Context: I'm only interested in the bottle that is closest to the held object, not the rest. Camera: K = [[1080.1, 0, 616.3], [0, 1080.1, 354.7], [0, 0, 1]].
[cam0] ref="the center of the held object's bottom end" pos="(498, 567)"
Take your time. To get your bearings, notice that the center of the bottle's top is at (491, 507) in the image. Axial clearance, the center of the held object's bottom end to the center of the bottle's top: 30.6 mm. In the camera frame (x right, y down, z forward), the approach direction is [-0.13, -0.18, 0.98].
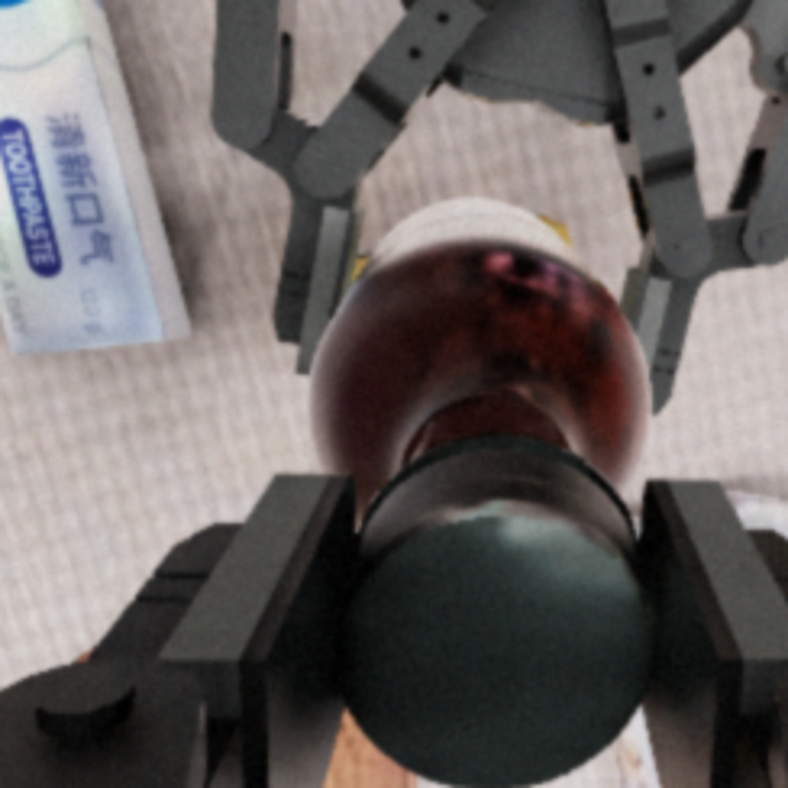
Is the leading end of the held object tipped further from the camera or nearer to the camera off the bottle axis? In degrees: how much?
nearer, 6°

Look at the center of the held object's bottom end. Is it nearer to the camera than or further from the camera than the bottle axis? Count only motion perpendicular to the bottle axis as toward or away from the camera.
nearer

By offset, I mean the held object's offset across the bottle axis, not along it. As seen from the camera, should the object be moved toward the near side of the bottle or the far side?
far

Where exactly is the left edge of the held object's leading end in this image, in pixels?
(352, 577)

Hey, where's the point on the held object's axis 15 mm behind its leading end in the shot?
(497, 644)

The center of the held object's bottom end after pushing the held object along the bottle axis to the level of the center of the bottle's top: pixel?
(492, 481)
